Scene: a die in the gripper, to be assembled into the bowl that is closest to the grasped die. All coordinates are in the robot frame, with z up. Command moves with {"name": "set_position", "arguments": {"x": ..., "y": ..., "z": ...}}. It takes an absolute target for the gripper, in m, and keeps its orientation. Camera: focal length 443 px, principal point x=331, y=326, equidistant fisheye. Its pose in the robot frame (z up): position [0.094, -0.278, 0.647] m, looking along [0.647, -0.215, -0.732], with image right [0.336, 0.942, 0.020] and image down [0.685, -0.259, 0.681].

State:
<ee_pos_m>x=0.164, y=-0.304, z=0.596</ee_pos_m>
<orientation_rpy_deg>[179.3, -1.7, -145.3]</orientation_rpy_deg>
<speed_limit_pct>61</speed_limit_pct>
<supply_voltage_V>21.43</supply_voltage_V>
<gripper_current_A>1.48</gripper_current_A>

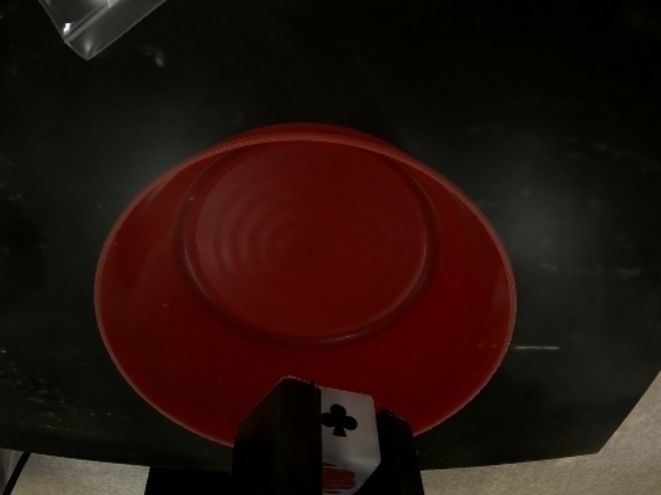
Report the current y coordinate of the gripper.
-0.304
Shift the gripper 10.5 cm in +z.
{"name": "set_position", "arguments": {"x": 0.164, "y": -0.304, "z": 0.701}}
